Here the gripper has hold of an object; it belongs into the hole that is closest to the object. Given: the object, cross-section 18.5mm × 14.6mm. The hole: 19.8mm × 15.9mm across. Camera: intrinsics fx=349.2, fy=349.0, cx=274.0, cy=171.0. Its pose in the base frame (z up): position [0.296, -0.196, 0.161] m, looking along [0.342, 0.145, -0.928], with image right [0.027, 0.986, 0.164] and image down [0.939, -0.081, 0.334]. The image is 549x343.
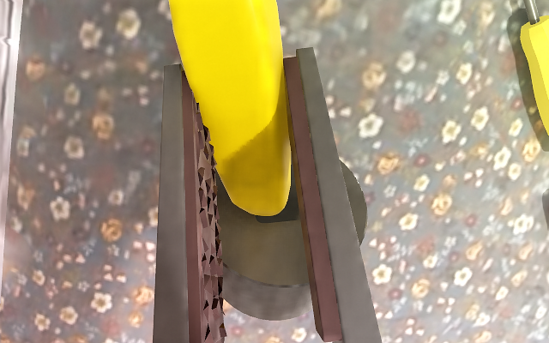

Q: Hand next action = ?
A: Swing the object's back end 9° right and 2° closer to the camera, pivoting on its leading end. Twist it 19° counterclockwise, as seen from its back end. Move the object 0.59 cm right and 0.57 cm farther from the camera. Then slide it straight in.
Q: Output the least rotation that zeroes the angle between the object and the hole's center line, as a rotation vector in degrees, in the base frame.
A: [-5, 5, -7]
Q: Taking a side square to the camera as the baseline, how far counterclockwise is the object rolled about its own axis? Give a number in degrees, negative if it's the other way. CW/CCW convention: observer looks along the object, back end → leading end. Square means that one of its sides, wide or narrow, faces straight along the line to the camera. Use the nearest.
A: -21
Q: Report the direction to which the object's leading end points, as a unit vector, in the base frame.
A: [0.86, 0.15, -0.49]
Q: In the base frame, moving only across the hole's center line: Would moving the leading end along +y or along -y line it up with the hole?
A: +y
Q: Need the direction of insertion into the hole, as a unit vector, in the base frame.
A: [0.82, 0.00, -0.57]
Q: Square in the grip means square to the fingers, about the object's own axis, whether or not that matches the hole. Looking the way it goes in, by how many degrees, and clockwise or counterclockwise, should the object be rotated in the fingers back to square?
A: It should be rotated 16° counterclockwise back to square.
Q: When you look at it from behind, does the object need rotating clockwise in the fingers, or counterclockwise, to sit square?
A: counterclockwise
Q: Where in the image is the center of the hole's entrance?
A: (282, 200)
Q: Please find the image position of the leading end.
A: (263, 202)
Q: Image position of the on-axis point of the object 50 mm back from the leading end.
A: (236, 65)
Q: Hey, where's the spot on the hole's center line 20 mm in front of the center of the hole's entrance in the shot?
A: (288, 165)
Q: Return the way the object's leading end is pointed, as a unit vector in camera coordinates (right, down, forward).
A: [0.09, 0.63, 0.77]
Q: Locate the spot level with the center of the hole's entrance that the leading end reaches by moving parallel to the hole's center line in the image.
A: (262, 212)
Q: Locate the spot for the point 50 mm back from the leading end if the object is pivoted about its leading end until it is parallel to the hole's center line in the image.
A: (275, 74)
